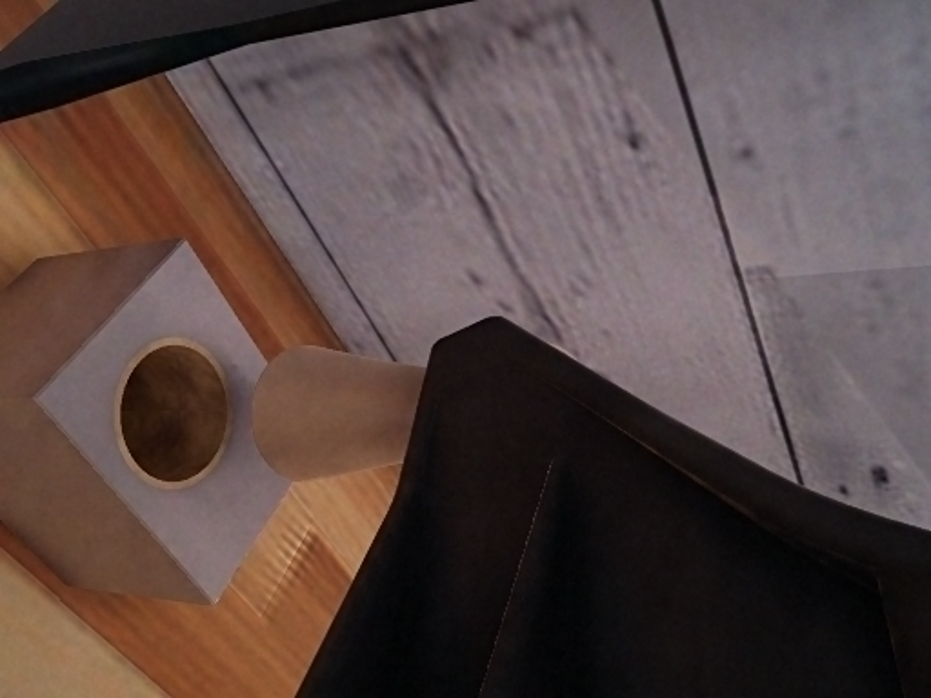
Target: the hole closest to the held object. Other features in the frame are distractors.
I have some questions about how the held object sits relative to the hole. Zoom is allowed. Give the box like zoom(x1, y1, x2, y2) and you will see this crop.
zoom(0, 128, 570, 698)
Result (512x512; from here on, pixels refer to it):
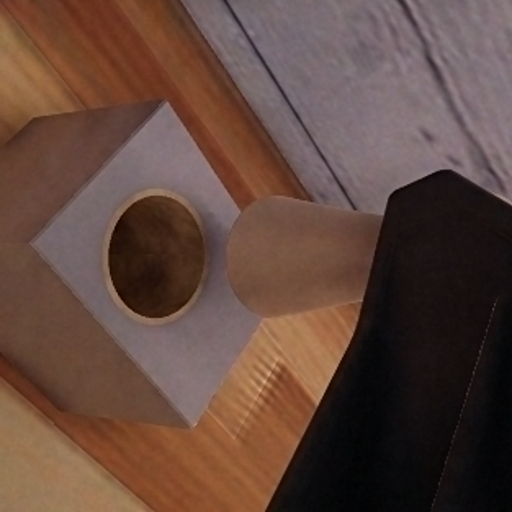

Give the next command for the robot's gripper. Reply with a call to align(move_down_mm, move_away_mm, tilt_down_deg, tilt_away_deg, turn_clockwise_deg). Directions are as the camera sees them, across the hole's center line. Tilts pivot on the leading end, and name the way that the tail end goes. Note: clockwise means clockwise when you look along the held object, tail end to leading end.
align(-0.2, -8.4, 0, 10, 0)
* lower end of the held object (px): (274, 257)
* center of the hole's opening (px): (159, 256)
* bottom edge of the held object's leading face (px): (274, 318)
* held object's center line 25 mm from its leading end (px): (364, 256)
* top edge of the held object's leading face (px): (274, 195)
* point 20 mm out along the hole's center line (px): (232, 255)
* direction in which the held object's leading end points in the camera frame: [-0.75, 0.05, 0.66]
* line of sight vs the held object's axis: 38.9°
